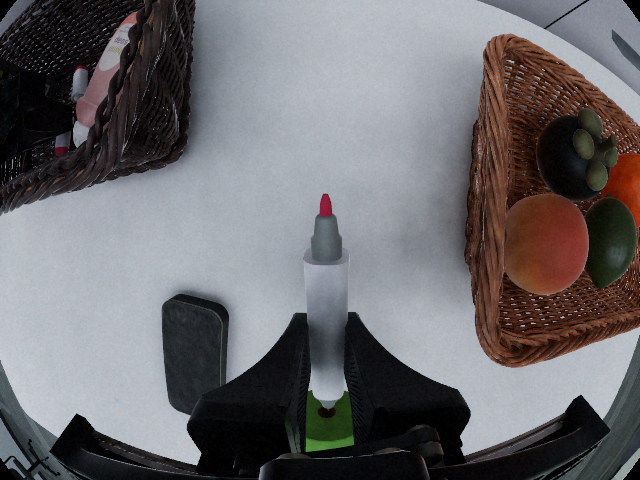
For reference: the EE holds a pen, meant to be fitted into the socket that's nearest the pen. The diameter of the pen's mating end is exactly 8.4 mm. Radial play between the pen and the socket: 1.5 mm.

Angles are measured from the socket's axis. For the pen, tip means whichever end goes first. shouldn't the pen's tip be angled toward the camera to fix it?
yes

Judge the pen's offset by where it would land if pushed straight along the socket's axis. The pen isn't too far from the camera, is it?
No, it isn't.

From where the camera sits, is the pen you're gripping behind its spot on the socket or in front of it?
In front

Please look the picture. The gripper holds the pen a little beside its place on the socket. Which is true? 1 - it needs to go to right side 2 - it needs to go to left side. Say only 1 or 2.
2

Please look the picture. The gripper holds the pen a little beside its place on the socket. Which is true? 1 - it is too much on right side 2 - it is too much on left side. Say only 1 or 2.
1

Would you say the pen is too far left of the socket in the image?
No
